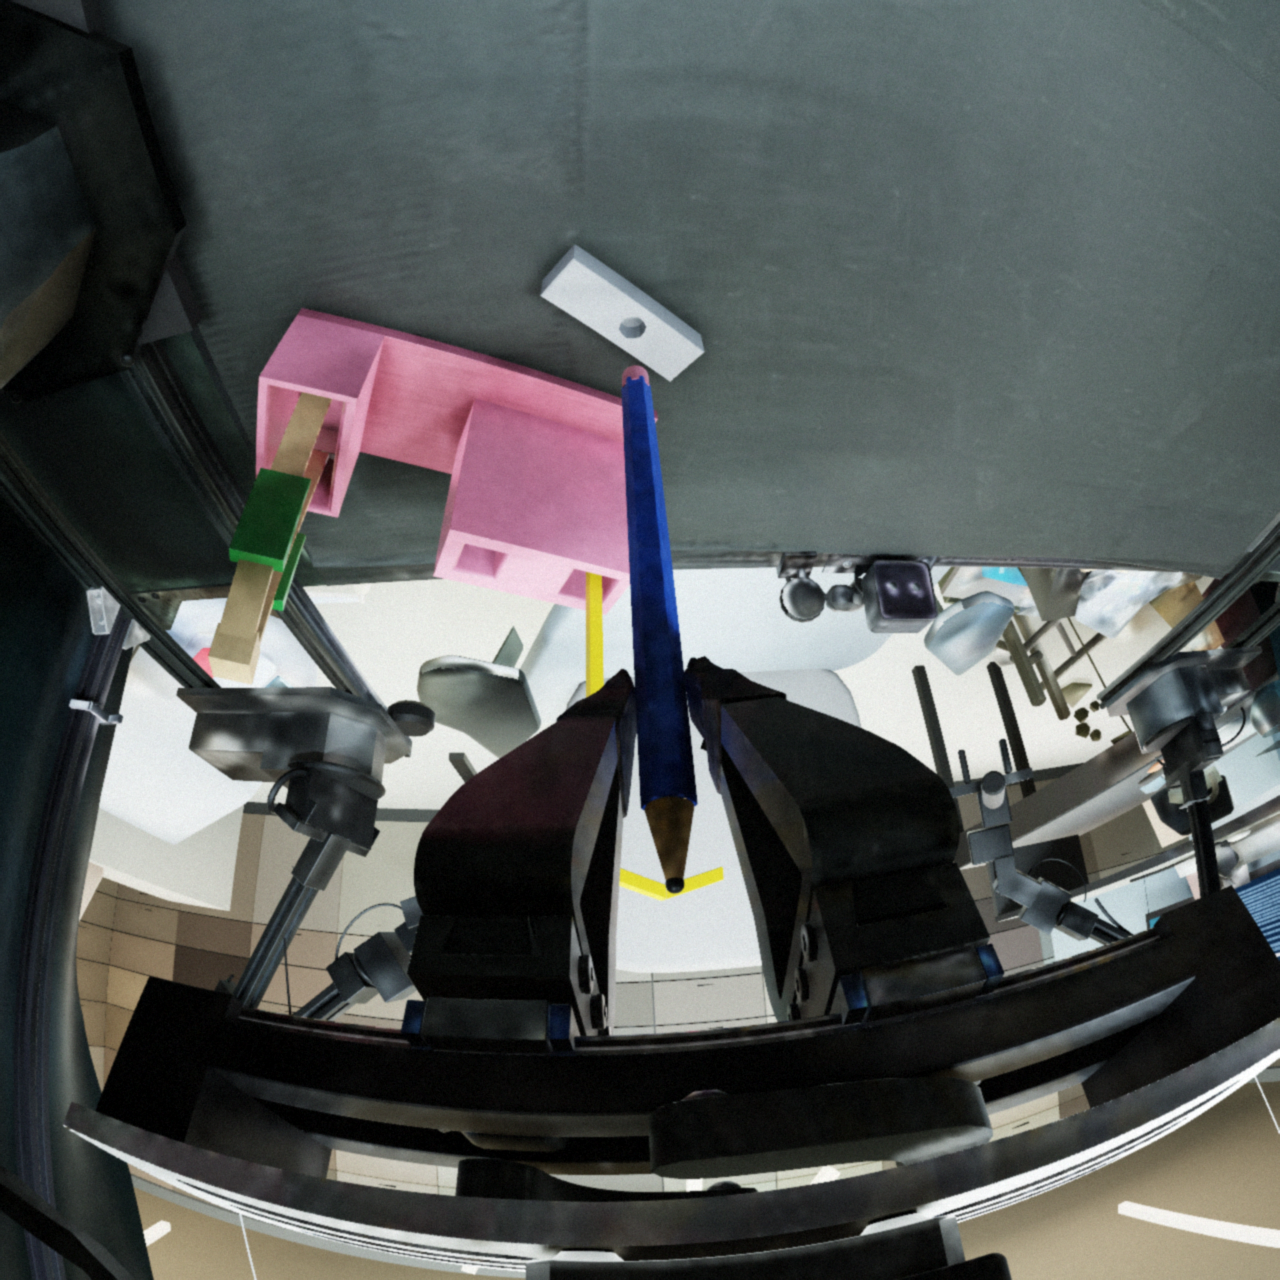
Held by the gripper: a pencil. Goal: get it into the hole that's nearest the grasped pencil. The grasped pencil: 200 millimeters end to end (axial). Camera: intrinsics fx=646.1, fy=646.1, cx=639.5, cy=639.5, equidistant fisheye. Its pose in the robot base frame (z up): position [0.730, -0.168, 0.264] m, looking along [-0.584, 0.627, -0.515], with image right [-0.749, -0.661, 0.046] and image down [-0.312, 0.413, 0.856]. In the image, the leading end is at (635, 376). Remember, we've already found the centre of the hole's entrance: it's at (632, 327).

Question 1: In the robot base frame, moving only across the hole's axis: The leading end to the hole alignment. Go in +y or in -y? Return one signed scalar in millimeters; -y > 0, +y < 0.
2

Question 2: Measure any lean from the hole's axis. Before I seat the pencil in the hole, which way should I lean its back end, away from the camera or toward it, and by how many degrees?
Away from the camera, by 10 degrees.

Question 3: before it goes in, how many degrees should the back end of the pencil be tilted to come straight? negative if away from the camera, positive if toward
-10°

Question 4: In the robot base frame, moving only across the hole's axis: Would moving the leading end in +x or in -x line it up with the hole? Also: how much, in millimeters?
+x, 2 mm

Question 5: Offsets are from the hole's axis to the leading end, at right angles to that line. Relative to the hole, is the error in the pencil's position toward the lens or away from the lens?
Away from the lens

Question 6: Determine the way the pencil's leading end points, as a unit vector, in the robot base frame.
[-0.11, 0.12, -0.99]

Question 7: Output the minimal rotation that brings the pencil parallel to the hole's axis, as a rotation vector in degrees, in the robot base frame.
[-7, -6, 0]

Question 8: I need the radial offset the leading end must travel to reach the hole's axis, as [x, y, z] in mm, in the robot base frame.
[1.5, -2.2, 0.0]

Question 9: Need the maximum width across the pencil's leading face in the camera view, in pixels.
26 px

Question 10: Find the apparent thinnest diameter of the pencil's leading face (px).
23 px

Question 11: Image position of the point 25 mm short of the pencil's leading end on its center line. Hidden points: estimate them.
(637, 405)

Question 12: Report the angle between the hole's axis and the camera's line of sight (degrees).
31°

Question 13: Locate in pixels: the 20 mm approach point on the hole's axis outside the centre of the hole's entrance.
(634, 352)

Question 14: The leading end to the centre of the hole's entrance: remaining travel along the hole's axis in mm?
34 mm

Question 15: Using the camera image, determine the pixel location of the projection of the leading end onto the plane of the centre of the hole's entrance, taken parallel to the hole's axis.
(631, 332)
